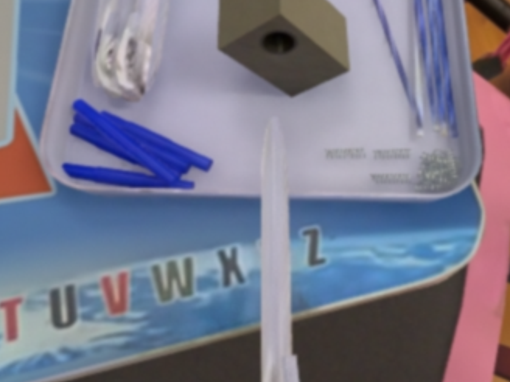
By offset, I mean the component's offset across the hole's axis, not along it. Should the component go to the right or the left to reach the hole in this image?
The right

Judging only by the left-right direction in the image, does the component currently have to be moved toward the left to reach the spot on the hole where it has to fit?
No

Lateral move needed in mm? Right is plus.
2 mm

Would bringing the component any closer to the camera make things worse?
No

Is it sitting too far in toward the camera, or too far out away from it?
Too far out away from it
